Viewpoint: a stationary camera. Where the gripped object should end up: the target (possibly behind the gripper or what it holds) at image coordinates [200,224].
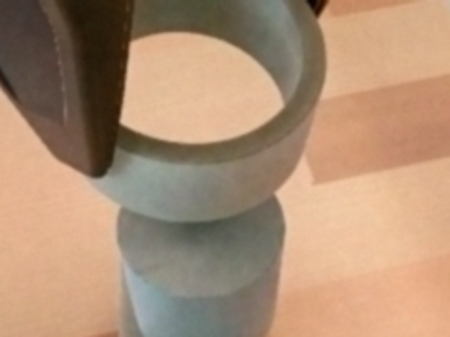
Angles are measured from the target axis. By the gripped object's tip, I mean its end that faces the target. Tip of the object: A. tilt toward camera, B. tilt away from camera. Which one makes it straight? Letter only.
A
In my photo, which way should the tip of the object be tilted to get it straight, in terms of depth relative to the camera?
Toward the camera
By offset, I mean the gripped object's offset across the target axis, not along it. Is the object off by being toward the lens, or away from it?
Away from the lens, 13.0 mm.
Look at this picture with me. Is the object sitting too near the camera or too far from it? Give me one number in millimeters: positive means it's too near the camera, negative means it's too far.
-13.0 mm
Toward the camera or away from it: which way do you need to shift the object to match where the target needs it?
Toward
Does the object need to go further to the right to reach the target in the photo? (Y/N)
Y
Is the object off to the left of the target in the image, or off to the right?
It's off to the left.
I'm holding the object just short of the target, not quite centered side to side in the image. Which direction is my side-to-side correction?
Rightward.
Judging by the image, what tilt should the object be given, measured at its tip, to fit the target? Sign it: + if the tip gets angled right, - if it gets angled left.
5°
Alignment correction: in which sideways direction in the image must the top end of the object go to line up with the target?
Left
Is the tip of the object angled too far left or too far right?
Too far left
